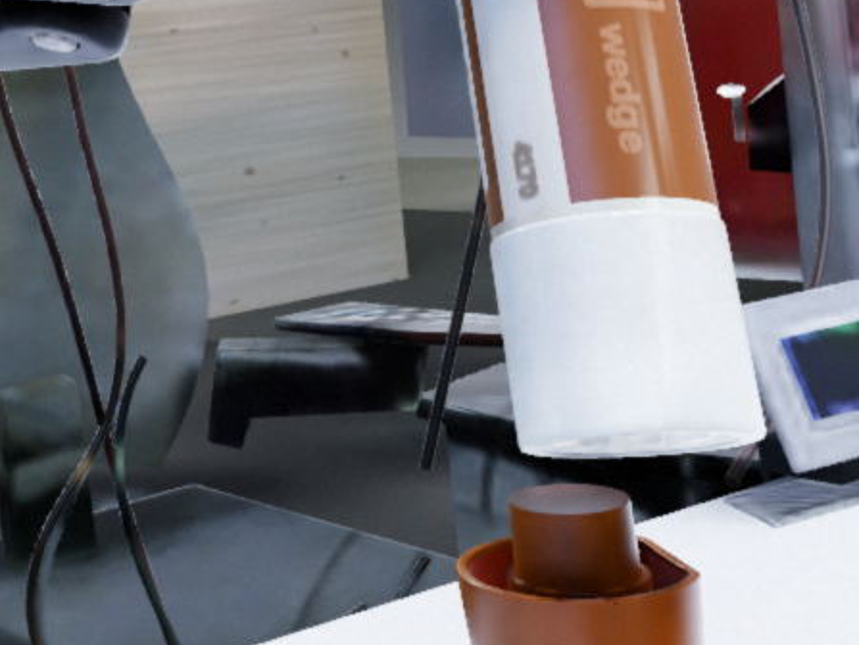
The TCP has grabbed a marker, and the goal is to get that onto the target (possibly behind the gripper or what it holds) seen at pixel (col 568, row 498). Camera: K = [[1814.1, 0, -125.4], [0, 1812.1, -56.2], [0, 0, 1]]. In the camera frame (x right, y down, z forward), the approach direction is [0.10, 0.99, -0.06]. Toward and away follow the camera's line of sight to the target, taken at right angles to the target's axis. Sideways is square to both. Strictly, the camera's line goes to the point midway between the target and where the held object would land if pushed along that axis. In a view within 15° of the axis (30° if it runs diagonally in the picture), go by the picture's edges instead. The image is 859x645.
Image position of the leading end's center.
(640,445)
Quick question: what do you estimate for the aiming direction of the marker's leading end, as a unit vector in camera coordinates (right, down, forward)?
[0.02, 0.93, -0.37]
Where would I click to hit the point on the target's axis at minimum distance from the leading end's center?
(560,434)
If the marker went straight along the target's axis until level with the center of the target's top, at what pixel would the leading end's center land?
(648,512)
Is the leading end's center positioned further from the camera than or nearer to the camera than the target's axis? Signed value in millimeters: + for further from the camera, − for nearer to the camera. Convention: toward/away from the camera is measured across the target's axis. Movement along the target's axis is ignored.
-4.0
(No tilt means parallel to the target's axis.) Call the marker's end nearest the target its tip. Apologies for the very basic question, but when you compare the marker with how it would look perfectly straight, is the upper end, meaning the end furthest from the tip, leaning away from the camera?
Yes
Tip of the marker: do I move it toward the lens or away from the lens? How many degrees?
Away from the lens, 19°
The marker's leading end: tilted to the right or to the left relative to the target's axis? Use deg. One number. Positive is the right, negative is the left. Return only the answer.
+2
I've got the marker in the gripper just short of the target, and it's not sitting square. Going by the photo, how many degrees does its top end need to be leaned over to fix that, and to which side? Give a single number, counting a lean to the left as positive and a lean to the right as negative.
-2°
